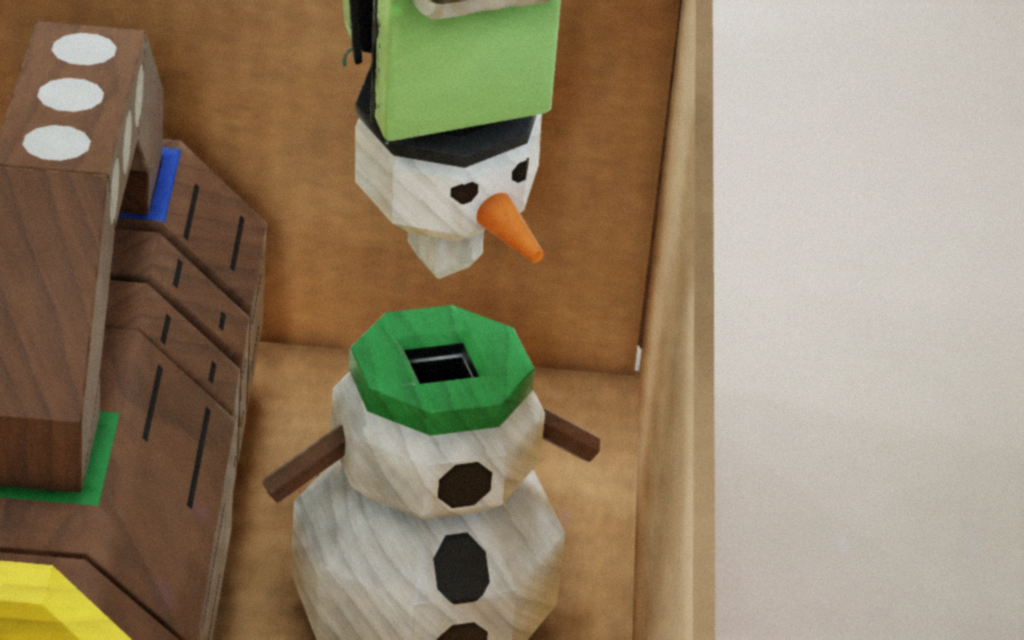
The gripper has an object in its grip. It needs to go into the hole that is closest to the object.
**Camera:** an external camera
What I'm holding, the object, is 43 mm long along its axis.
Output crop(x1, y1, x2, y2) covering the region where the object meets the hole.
crop(180, 0, 660, 480)
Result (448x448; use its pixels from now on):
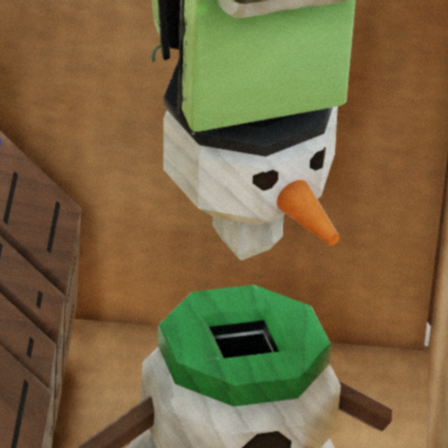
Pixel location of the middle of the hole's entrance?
(244, 333)
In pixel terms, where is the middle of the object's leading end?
(246, 245)
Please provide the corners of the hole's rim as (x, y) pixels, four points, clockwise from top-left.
(204, 317), (267, 310), (286, 348), (222, 356)
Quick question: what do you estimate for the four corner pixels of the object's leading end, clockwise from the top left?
(216, 239), (253, 224), (276, 250), (239, 265)
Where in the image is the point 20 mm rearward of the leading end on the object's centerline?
(249, 146)
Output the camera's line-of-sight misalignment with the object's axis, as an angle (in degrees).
47°
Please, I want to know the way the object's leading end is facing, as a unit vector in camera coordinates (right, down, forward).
[-0.04, 0.72, 0.69]
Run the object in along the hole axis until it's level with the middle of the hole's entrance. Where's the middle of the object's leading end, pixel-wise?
(240, 322)
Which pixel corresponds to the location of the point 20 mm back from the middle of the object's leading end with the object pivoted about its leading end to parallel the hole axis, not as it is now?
(255, 134)
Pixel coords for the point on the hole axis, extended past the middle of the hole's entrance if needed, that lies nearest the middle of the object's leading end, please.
(251, 255)
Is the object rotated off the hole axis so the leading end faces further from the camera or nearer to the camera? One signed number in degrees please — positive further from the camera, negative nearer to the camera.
9
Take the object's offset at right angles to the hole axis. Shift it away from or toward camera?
Toward
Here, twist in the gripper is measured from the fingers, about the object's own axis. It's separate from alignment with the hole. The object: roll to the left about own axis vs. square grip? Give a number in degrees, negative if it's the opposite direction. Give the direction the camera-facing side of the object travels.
-16
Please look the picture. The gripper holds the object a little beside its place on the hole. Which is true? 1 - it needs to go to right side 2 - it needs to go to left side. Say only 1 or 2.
1
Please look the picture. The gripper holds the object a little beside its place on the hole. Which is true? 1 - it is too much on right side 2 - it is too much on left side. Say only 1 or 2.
2
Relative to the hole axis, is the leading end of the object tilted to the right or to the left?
Right
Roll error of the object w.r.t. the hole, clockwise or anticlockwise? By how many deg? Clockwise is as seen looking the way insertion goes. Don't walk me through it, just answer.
Anticlockwise, 16°
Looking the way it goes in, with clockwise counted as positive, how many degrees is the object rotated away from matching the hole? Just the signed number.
-16
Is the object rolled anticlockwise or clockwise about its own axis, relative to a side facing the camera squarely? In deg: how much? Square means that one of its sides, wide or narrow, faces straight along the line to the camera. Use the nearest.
Anticlockwise, 33°
